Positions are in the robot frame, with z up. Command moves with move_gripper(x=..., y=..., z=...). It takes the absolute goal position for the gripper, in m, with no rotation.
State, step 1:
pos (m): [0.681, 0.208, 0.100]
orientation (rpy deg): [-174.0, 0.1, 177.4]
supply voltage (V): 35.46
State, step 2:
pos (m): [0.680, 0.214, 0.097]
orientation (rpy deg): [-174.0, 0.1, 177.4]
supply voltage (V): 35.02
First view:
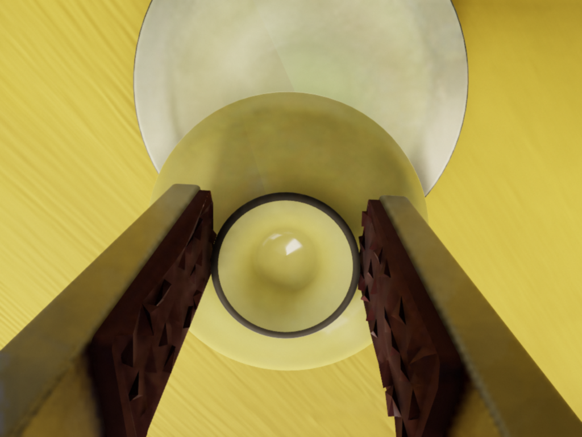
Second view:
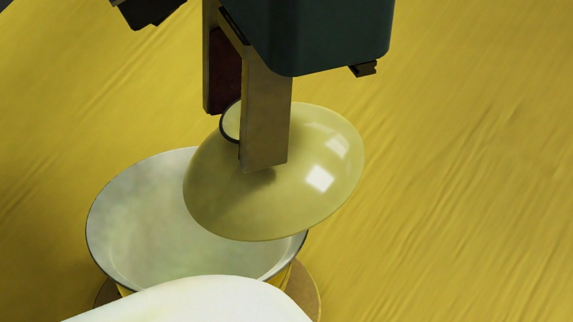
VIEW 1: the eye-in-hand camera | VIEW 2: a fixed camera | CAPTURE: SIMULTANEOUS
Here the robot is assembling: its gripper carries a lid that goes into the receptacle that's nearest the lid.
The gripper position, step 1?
[0.681, 0.208, 0.100]
